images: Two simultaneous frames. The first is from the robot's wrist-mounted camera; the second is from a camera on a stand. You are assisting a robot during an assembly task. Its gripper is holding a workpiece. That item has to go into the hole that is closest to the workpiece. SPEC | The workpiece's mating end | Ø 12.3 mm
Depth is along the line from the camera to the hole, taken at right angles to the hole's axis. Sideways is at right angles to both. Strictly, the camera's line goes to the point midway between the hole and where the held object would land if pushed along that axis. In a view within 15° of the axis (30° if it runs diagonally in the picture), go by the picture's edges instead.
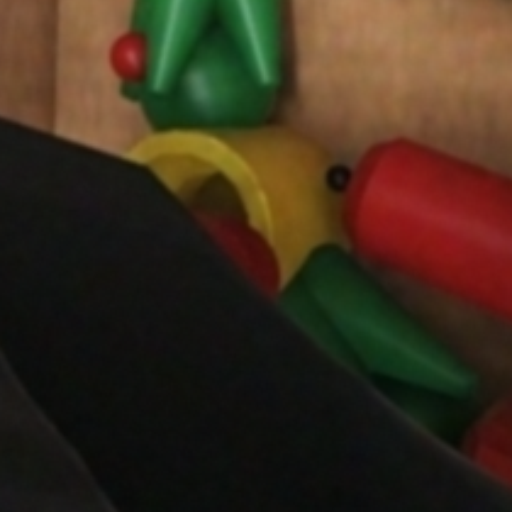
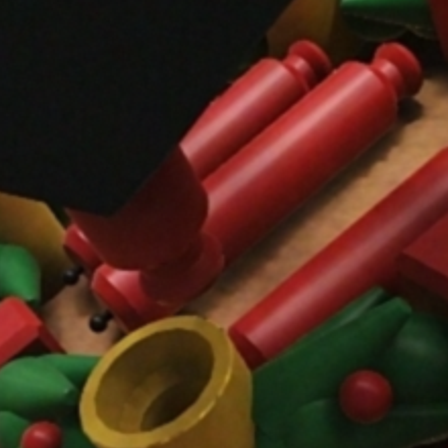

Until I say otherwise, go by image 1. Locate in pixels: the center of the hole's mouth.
(179, 230)
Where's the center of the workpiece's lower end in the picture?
(234, 272)
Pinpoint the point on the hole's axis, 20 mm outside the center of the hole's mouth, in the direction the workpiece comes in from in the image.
(88, 249)
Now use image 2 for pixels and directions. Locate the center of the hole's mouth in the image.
(153, 379)
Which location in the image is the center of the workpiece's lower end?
(186, 275)
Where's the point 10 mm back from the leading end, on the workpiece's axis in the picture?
(152, 223)
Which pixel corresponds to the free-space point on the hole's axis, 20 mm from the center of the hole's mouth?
(79, 280)
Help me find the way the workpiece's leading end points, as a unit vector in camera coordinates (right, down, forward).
[0.40, 0.59, 0.70]
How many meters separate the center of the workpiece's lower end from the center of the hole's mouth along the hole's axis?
0.009 m
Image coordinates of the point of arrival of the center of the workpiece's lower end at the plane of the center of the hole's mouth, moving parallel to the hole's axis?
(214, 320)
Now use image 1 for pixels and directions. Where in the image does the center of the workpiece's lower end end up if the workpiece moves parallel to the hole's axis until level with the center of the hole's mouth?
(270, 262)
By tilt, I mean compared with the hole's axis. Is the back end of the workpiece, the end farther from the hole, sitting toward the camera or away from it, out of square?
Away from it
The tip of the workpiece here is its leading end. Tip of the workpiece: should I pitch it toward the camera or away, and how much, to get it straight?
Away, 3°
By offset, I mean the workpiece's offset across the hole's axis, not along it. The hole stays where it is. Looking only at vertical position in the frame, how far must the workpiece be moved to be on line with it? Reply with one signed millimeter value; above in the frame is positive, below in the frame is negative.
+6 mm
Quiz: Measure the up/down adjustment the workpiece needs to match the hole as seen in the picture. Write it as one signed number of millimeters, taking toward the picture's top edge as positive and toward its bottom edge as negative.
+6 mm
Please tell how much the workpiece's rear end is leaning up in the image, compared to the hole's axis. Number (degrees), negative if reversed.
-1
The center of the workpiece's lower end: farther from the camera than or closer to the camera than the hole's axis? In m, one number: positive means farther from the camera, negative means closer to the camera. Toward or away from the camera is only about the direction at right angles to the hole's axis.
-0.011
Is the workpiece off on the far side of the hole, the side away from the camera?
No
